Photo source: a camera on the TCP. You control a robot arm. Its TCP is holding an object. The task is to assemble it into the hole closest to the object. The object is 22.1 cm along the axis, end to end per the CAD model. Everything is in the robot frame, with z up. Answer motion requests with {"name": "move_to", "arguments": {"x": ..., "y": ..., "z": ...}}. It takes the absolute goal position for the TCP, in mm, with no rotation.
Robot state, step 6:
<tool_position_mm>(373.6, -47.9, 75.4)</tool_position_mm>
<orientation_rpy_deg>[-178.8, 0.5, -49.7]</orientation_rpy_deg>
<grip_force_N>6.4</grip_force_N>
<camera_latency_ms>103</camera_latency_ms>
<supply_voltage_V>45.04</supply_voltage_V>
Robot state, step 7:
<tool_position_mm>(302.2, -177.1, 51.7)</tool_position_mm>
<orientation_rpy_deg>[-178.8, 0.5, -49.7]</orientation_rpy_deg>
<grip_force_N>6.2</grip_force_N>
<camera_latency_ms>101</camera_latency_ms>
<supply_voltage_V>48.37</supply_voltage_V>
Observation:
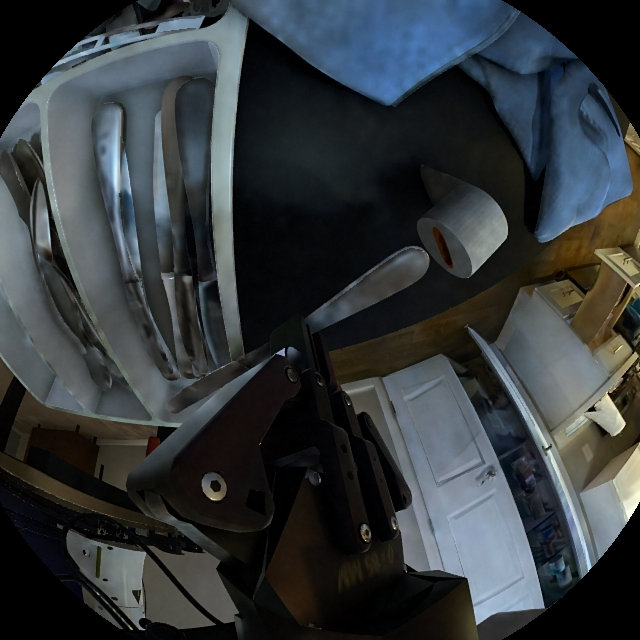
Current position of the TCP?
(302.2, -177.1, 51.7)
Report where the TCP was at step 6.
(373.6, -47.9, 75.4)
